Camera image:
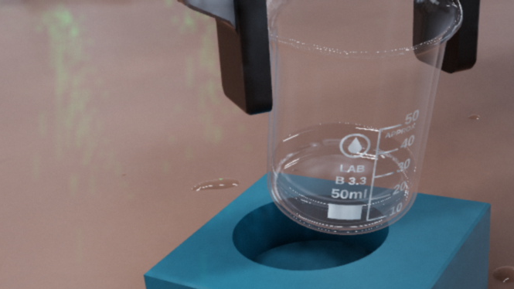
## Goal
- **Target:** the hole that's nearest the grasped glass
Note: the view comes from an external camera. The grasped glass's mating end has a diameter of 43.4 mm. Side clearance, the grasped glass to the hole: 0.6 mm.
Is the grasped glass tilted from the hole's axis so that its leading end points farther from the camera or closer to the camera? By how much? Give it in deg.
farther, 13°

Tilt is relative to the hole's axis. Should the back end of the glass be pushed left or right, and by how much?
Left, 7°

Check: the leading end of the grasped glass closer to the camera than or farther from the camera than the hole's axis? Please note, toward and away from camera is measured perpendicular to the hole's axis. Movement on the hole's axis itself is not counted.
farther

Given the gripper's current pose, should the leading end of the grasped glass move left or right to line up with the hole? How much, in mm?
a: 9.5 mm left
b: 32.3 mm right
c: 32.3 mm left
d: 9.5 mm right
a

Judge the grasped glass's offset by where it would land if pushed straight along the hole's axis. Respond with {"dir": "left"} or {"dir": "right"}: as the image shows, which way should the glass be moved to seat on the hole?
{"dir": "left"}

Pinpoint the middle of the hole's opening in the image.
[309, 229]

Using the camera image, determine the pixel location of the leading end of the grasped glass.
[339, 192]

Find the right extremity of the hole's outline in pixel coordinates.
[388, 224]

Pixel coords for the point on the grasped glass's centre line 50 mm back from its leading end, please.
[355, 42]

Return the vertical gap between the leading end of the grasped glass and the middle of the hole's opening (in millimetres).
5.2 mm

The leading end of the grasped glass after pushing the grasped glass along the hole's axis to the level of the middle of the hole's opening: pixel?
[340, 208]
